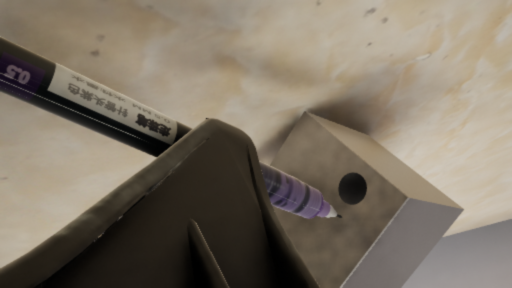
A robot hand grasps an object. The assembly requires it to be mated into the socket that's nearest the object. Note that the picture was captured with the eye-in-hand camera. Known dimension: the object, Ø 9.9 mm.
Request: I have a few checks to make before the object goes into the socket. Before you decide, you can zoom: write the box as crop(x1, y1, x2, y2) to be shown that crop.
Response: crop(240, 130, 390, 280)
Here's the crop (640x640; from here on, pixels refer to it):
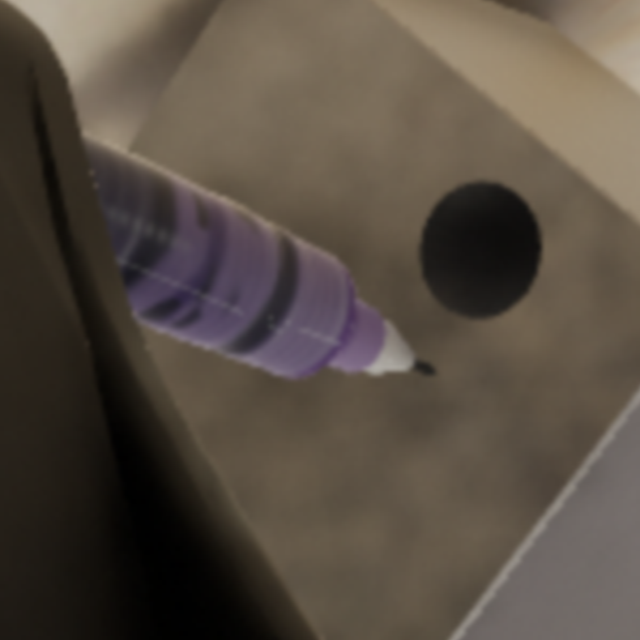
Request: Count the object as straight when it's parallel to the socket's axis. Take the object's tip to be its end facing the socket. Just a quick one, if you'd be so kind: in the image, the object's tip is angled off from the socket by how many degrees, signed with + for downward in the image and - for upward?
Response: +11°
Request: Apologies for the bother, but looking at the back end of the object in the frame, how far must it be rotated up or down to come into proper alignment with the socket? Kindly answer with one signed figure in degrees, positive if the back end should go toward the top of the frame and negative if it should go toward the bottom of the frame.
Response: -11°
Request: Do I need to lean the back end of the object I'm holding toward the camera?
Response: Yes.
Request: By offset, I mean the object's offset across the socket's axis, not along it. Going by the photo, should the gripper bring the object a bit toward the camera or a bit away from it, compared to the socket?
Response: A bit toward the camera, 1 mm.
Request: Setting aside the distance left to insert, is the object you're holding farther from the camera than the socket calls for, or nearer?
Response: Farther
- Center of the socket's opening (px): [479, 249]
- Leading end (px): [434, 373]
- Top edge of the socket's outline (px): [488, 181]
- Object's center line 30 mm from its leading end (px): [160, 250]
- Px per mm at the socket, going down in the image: 13.1
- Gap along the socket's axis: 2 mm
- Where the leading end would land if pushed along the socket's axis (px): [450, 374]
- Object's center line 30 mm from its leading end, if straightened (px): [187, 345]
